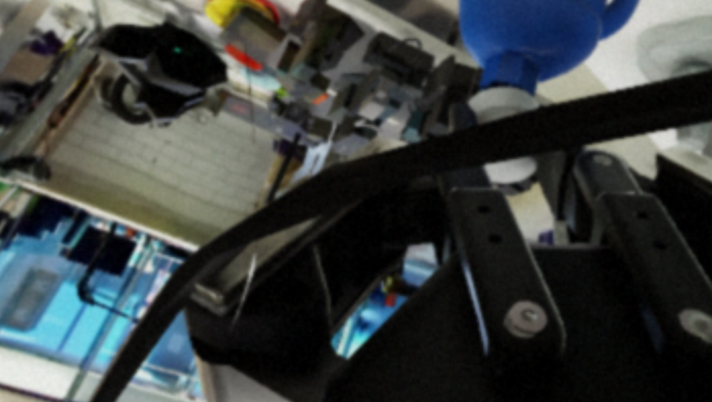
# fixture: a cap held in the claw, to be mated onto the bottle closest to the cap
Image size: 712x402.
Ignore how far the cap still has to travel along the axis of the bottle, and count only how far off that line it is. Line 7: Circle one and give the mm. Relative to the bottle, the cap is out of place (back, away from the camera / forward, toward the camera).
Back, away from the camera, 2 mm

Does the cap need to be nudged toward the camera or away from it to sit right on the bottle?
Toward it

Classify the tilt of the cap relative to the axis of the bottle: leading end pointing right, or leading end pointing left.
left

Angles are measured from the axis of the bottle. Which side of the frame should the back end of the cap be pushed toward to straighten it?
Left

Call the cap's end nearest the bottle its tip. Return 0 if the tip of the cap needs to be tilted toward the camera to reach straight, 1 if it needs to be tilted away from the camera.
0

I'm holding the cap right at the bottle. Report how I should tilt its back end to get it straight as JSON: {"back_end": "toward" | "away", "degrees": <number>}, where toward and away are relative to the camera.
{"back_end": "away", "degrees": 12}

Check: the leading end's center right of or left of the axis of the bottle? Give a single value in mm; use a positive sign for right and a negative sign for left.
0
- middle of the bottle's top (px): (506, 96)
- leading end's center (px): (501, 109)
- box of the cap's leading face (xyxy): [465, 85, 538, 130]
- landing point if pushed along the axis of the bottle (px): (504, 98)
